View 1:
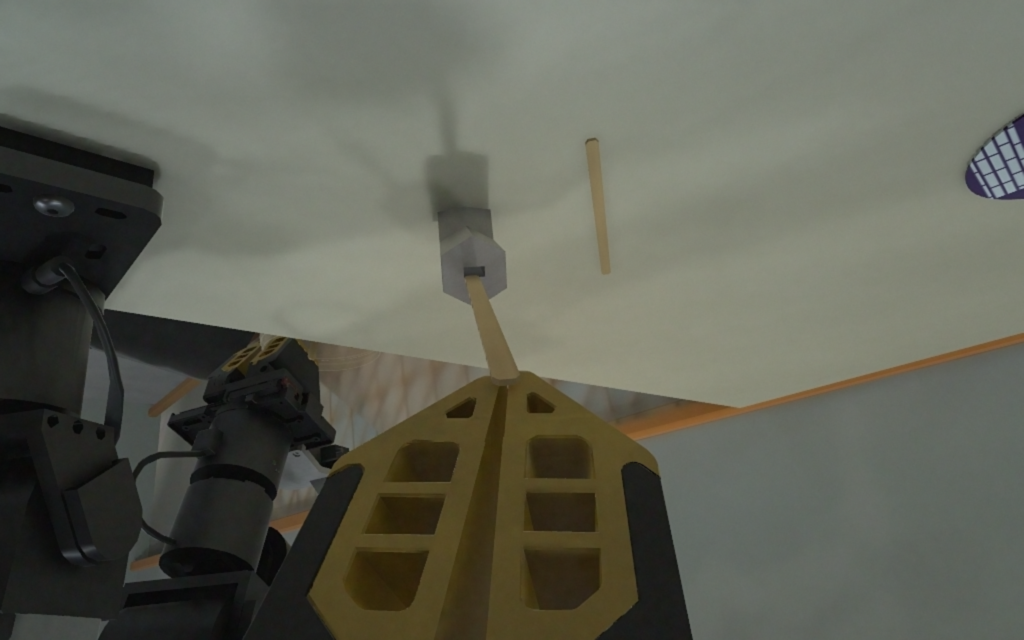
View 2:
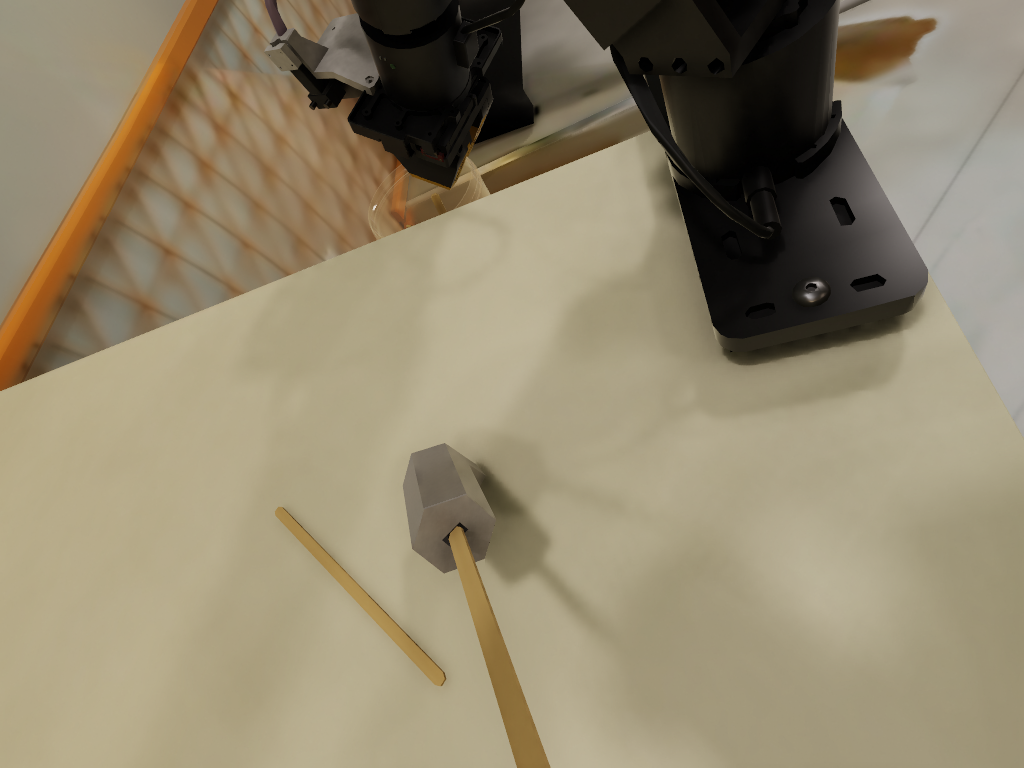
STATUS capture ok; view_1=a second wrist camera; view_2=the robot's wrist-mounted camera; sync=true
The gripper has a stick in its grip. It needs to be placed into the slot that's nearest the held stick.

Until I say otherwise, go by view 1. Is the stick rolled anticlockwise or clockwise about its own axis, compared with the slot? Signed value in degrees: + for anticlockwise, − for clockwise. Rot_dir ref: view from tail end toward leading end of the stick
0
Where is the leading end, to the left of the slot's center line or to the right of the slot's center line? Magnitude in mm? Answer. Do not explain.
1 mm left
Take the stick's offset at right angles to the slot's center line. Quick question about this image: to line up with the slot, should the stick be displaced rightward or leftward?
It should be displaced rightward.
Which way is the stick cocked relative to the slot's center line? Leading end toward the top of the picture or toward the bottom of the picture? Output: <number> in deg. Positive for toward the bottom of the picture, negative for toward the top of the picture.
0
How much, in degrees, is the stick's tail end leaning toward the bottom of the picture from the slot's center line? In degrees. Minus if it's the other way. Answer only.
0
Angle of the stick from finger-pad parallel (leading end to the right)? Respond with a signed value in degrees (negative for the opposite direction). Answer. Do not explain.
-13
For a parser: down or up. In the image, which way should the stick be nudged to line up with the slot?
up
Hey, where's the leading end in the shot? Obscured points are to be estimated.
(471, 277)
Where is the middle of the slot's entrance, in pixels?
(474, 271)
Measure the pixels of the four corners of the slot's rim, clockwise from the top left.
(463, 267), (484, 266), (485, 276), (464, 277)
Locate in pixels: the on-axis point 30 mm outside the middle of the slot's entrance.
(479, 283)
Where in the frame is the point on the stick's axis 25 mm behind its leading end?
(475, 287)
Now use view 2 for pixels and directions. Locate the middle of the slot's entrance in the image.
(455, 534)
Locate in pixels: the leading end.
(454, 530)
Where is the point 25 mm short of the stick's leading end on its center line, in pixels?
(468, 571)
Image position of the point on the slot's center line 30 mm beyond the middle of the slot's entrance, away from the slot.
(471, 586)
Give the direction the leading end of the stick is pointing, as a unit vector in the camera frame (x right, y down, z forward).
[-0.26, -0.20, 0.94]
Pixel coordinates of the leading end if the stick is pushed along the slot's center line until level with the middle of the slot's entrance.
(454, 528)
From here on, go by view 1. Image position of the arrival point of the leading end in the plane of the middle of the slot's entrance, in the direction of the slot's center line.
(471, 276)
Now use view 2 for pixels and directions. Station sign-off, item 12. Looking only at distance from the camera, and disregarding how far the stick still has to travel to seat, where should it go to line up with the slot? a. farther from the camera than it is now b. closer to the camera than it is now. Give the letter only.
a
